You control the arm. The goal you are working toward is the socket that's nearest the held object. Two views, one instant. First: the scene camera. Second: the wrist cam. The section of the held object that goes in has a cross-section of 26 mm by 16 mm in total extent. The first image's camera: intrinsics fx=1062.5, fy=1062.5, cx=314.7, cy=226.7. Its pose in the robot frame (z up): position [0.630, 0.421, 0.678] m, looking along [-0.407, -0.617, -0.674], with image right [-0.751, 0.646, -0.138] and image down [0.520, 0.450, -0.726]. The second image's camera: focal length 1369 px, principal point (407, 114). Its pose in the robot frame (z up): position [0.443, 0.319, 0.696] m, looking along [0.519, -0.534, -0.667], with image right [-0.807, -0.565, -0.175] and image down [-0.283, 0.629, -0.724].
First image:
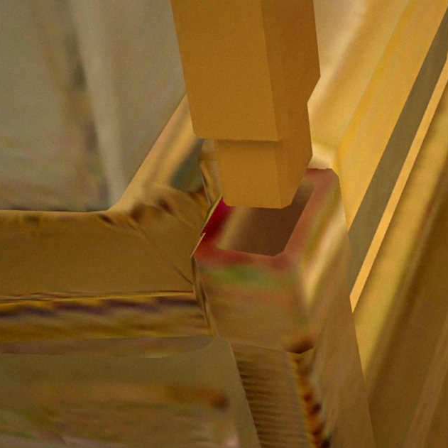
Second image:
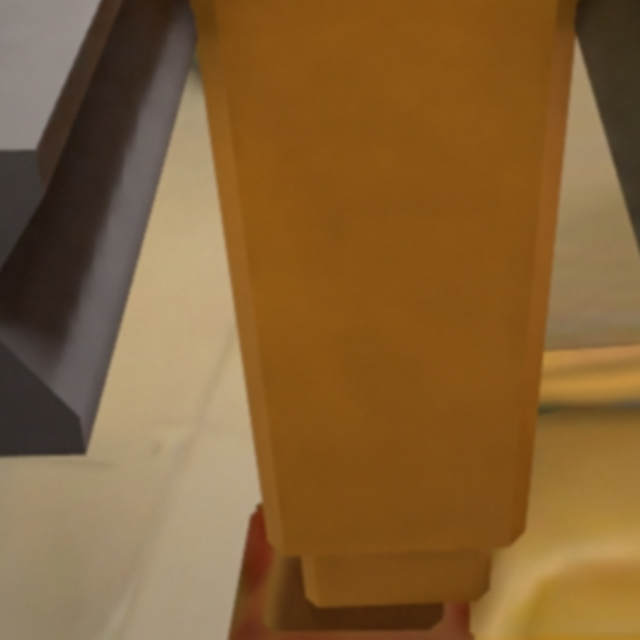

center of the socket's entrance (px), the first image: (266, 213)
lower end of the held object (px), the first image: (269, 177)
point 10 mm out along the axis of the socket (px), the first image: (259, 181)
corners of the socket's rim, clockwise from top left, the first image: (253, 172), (319, 179), (280, 258), (211, 248)
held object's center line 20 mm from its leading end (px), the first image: (259, 102)
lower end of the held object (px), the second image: (396, 552)
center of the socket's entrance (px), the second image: (356, 576)
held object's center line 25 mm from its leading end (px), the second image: (394, 455)
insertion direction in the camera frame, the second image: [0.17, 0.72, 0.67]
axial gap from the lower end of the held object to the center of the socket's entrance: 5 mm
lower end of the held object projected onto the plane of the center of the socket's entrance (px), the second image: (402, 569)
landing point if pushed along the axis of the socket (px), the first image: (272, 193)
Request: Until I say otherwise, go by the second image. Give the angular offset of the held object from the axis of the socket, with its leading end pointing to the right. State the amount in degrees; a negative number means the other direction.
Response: -9
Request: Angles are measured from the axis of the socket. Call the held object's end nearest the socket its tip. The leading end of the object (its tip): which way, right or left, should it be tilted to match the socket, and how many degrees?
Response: Right, 9°
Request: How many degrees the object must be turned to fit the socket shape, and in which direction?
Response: 7° clockwise
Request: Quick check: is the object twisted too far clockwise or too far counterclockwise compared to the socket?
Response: counterclockwise
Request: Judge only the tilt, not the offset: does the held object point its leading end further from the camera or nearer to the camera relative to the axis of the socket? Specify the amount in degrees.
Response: 4 degrees further
